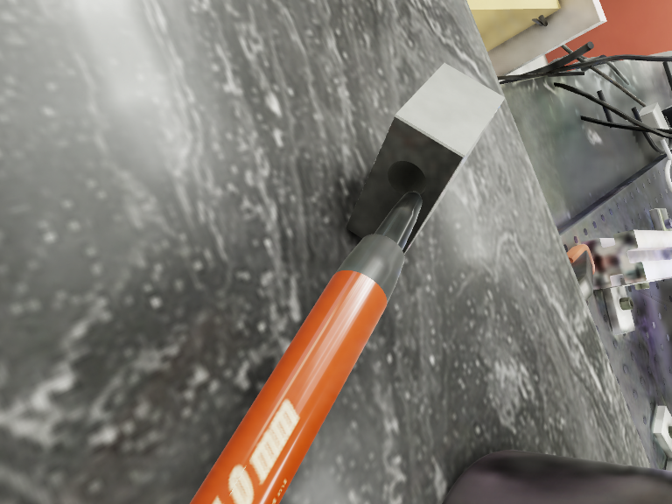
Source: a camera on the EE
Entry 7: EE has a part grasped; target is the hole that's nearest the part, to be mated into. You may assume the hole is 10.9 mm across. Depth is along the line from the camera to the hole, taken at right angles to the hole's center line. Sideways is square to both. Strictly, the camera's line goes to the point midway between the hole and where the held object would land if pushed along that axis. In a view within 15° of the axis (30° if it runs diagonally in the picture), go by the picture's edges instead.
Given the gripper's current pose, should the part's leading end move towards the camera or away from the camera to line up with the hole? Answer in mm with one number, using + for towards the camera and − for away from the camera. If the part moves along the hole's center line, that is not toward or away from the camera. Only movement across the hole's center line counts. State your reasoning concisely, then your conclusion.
Leading end at (416, 194), hole at (406, 179)
Gap along the axis ≈ 0.1 mm
Pushed straight in, it lands at (416, 194)
Its miss has a component of 6.0 px away from the camera
Scale that way ≈ 2.94 px/mm
Offset = 6.0 / 2.94 = 2.0 mm
Final answer: +2.0
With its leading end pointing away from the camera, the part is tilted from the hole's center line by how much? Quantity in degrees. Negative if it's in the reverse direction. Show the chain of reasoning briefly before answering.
Leading end at (416, 194)
50 mm back along its center line: (331, 339)
If it were straight, that would be at (318, 326)
The difference has a component of 2.6 px away from the camera
At about 2.54 px/mm, that's 2.6 / 2.54 = 1.0 mm
Its rear end leans asin(1.0 / 50) = 1° that way, so its leading end points towards the camera
Final answer: -1
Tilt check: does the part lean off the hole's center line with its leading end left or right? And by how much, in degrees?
4° left
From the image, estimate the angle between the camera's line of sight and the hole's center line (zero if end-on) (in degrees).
41
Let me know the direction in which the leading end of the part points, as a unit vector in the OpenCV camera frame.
[0.44, -0.66, 0.61]
